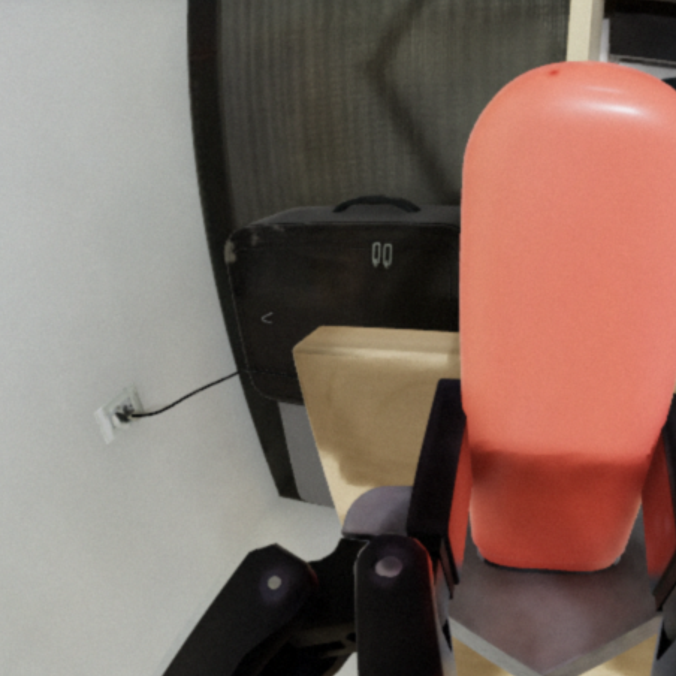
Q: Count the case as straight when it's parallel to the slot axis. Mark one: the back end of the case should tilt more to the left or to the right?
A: left
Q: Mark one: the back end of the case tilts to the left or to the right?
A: right
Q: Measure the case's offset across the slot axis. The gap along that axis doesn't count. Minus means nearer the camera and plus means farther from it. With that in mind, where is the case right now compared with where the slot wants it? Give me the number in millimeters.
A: -4.2 mm
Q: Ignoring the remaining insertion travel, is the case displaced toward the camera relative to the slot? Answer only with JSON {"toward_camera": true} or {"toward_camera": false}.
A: {"toward_camera": true}
